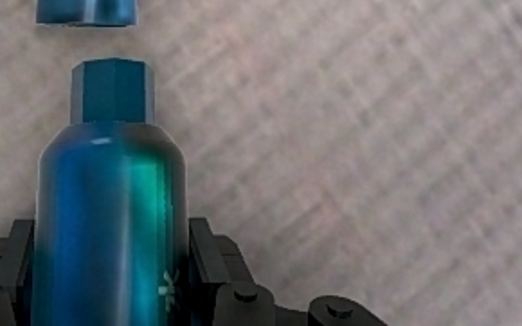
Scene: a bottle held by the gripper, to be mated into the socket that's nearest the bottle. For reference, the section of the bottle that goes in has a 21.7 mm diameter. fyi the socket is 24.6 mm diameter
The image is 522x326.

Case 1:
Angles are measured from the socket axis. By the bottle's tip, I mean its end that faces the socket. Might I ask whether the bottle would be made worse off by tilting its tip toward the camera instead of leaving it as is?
No
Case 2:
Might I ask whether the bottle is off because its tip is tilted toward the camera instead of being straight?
No
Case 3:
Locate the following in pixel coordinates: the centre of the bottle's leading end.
(113, 70)
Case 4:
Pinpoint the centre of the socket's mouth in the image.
(86, 25)
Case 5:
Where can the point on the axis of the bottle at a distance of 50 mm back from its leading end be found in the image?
(111, 256)
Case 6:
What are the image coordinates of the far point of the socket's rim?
(87, 26)
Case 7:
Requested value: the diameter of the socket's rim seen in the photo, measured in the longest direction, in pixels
87 px
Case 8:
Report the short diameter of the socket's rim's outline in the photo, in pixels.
2 px
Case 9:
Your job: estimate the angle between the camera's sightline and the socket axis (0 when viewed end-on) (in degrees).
89°
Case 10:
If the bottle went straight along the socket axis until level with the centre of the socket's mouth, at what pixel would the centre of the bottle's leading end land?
(113, 26)
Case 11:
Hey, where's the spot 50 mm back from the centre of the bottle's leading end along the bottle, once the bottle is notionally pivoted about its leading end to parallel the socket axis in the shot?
(110, 246)
